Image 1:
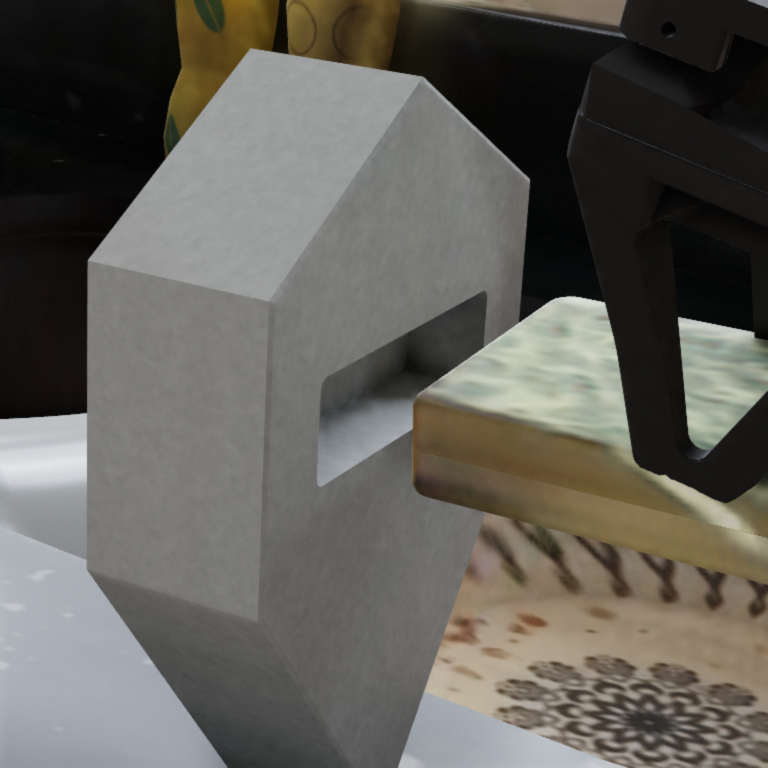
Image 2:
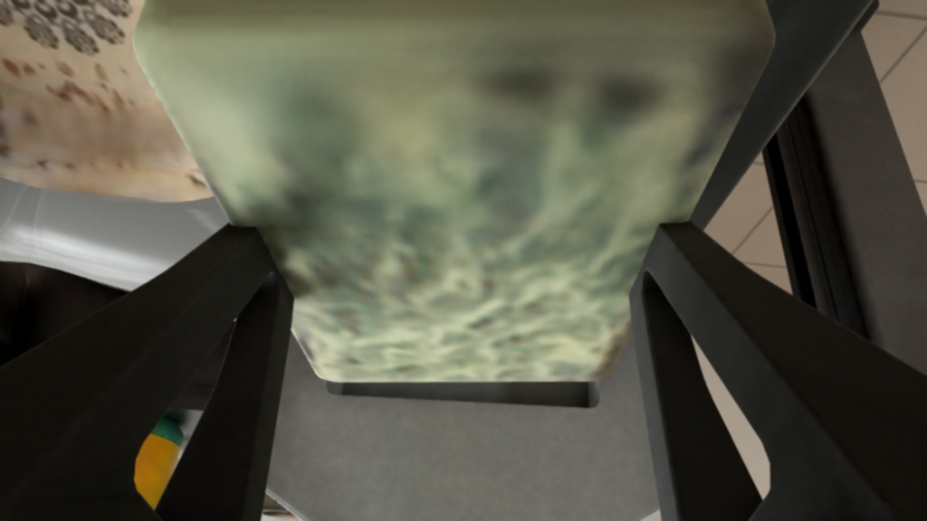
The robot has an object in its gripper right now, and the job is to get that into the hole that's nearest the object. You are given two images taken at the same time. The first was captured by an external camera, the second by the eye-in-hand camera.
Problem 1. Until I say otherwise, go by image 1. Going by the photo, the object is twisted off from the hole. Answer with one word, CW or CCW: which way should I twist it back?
CW
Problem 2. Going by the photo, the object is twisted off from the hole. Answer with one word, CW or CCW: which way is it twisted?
CCW
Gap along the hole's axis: 18.6 mm
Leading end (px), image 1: (484, 386)
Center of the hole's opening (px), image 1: (407, 383)
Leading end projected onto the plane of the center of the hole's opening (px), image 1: (406, 368)
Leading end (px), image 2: (463, 346)
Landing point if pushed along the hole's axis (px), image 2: (465, 373)
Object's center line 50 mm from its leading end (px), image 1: (708, 437)
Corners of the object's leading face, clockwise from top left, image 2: (334, 311), (593, 310), (601, 383), (327, 384)
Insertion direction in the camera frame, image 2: [0.02, 0.51, 0.86]
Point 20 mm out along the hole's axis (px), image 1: (490, 402)
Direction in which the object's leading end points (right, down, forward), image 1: [-0.87, -0.20, 0.45]
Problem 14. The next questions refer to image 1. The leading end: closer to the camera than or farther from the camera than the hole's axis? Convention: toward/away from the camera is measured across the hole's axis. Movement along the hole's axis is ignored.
Closer
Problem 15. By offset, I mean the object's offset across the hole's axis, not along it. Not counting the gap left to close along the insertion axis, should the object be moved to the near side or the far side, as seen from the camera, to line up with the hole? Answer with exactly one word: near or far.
far
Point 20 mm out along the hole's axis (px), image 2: (461, 330)
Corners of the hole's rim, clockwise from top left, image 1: (321, 380), (487, 288), (480, 385), (316, 490)
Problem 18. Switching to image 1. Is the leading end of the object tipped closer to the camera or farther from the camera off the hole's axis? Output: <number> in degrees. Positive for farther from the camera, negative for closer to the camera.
1
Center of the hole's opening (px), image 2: (463, 360)
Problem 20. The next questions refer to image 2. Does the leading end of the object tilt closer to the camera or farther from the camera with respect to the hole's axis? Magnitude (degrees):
Farther, 1°
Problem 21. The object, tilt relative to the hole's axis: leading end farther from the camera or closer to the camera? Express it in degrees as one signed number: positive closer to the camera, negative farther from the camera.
-1
